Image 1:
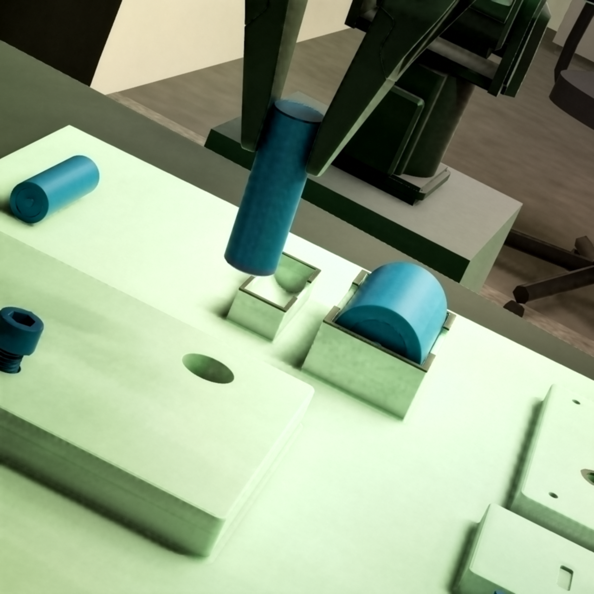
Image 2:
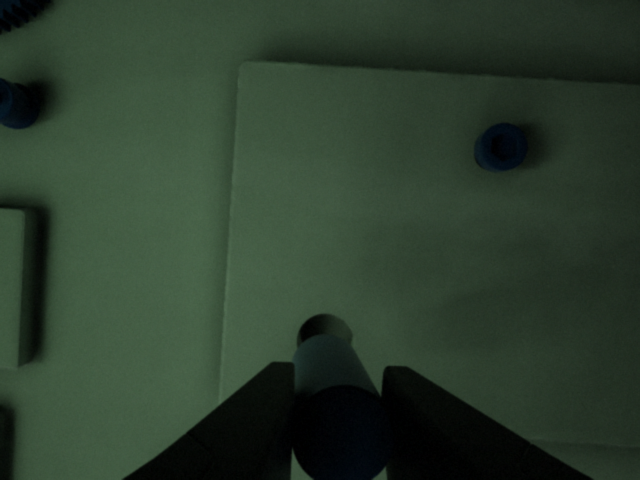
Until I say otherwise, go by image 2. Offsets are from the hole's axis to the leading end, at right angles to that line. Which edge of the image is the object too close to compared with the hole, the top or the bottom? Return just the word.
top
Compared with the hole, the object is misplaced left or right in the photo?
Right
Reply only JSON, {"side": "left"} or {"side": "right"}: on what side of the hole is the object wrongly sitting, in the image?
{"side": "right"}
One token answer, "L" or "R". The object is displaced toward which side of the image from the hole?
R
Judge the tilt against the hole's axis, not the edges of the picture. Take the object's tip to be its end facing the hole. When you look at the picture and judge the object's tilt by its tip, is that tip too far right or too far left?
The tip is too far left.
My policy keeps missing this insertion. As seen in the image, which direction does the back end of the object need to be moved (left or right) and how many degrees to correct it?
Left, 5 degrees
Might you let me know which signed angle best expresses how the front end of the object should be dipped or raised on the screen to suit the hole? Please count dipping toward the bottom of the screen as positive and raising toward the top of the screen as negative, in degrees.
-3°
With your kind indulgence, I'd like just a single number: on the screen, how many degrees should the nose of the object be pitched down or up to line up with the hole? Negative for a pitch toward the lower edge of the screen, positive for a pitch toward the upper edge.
+3°
